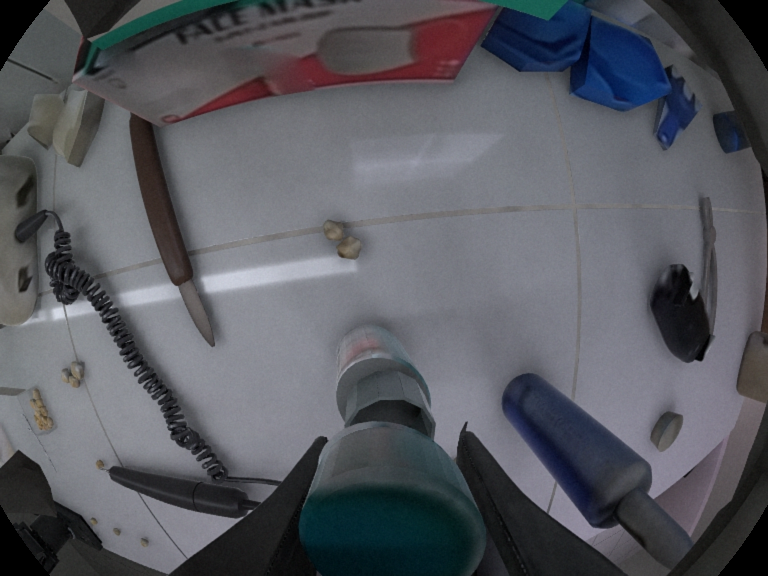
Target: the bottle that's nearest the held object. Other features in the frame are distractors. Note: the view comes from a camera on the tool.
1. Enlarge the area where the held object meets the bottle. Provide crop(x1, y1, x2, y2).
crop(270, 316, 530, 576)
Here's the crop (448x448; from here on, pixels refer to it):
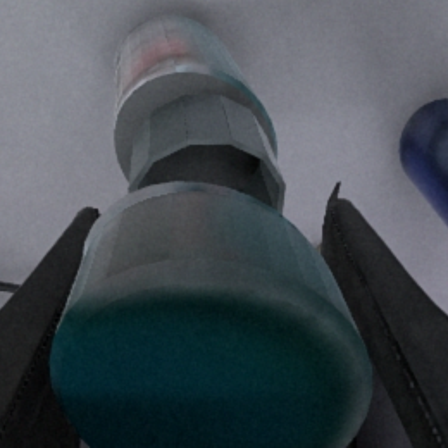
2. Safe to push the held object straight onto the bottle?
Not yet. Tilt the held object's tail end 6° right and 12° away from the camera, pivoting on its leading end. Shift the held object 2.4 mm right and 0.9 mm away from the camera. Then push it straight on.
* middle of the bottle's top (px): [207, 205]
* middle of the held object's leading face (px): [205, 307]
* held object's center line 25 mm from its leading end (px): [194, 425]
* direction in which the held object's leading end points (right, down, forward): [0.06, 0.06, 1.00]
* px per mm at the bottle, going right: 5.2
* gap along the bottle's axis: 28.1 mm
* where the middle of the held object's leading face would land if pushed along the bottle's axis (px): [194, 202]
